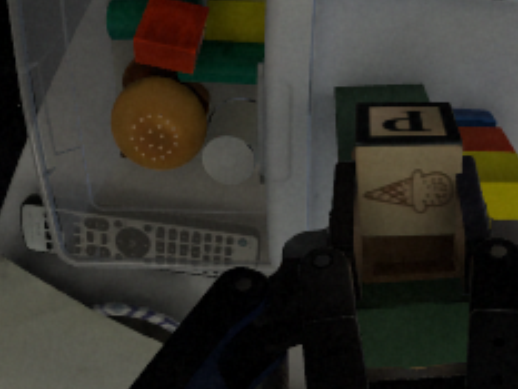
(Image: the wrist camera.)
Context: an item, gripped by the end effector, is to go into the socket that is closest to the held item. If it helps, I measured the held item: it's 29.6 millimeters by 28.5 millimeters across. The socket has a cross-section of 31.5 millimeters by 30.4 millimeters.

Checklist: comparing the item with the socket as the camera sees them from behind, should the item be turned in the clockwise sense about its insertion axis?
No
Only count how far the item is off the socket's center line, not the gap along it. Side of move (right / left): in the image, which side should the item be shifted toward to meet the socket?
Right
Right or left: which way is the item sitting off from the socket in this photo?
left
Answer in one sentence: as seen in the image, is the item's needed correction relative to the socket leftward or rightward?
Its needed correction is rightward.
